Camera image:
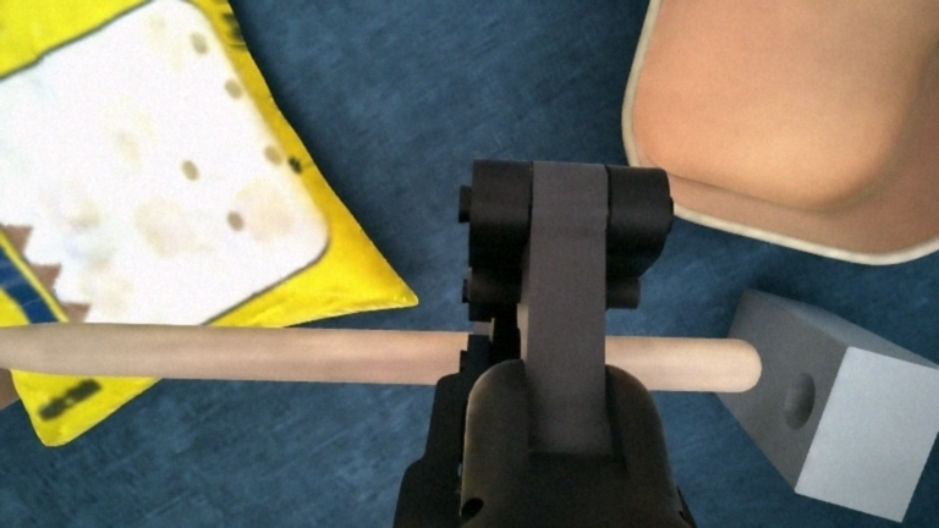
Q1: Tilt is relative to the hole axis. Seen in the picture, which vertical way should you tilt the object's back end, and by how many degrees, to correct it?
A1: Up, 13°
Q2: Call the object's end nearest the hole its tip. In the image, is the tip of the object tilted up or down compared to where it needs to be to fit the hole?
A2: up
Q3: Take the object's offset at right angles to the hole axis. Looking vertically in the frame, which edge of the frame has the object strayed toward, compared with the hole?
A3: The top edge
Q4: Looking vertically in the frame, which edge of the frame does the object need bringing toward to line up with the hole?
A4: The bottom edge
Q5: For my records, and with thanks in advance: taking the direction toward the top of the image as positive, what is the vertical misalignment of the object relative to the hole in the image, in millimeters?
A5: +6 mm
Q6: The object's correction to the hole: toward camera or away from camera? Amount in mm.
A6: Away from camera, 10 mm.
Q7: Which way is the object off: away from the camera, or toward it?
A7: toward
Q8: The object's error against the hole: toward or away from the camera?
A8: Toward
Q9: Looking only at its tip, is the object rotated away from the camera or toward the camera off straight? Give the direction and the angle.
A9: Away from the camera, 6°
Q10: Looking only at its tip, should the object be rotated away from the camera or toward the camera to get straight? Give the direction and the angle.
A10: Toward the camera, 6°
